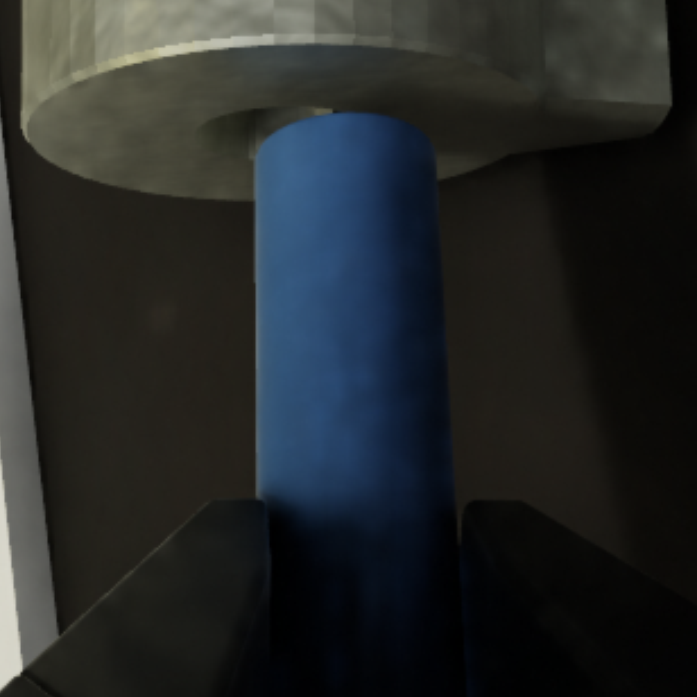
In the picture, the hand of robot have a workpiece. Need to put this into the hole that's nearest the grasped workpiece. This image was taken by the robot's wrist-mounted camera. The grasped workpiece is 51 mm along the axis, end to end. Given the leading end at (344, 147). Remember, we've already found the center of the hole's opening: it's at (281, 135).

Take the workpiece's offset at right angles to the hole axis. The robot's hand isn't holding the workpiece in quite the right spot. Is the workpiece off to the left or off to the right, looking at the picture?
It's off to the right.

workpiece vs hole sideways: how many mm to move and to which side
5.2 mm, left

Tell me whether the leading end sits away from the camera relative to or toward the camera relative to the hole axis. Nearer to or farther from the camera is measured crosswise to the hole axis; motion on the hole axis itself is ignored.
Toward

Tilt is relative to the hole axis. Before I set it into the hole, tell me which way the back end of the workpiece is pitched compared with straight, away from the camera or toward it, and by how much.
Toward the camera by 13°

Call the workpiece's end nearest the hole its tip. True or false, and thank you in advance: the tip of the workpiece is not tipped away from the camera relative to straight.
False
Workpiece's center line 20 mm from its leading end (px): (351, 377)
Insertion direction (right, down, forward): [-0.01, -0.99, 0.16]
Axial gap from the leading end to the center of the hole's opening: 3.5 mm
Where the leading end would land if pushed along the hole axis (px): (343, 105)
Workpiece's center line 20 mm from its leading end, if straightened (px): (350, 392)
